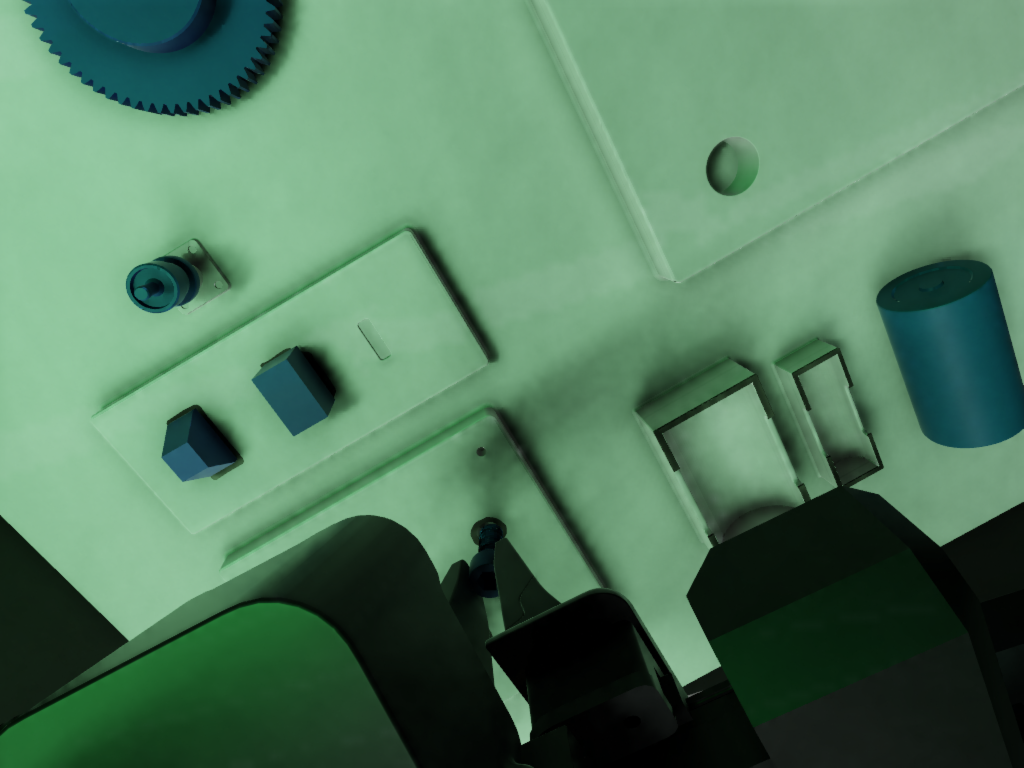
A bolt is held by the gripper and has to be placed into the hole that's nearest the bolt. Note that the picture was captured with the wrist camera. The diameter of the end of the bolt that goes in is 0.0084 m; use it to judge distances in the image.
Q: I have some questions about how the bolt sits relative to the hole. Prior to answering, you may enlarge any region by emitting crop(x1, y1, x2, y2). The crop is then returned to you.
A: crop(430, 490, 530, 590)
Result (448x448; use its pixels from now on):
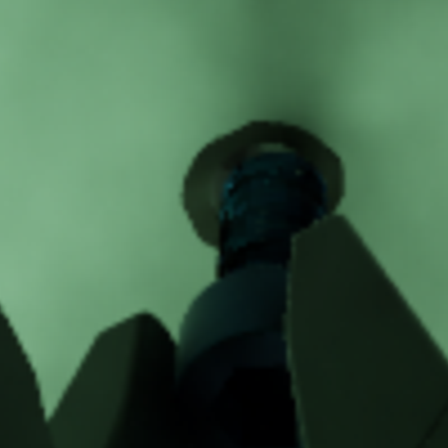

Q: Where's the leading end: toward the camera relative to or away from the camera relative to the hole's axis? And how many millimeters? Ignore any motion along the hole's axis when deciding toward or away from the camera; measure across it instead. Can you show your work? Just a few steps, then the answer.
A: Leading end at (274, 194), hole at (263, 192)
Gap along the axis ≈ 4.4 mm
Pushed straight in, it lands at (269, 164)
Its miss has a component of 25.9 px toward the camera
Scale that way ≈ 10.86 px/mm
Offset = 25.9 / 10.86 = 2.4 mm
Answer: 2.4 mm toward

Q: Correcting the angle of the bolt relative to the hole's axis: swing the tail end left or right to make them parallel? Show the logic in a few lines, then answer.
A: Leading end at (274, 194)
20 mm back along its center line: (270, 342)
If it were straight, that would be at (302, 342)
The difference has a component of 30.8 px left
At about 13.97 px/mm, that's 30.8 / 13.97 = 2.2 mm
Its tail end leans asin(2.2 / 20) = 6° that way, so its leading end points right
Answer: Right
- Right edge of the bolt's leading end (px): (327, 186)
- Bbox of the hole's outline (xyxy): [209, 143, 317, 239]
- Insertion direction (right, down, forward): [-0.13, -0.31, 0.94]
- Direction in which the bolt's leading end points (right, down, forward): [-0.02, -0.31, 0.95]
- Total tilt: 6 deg
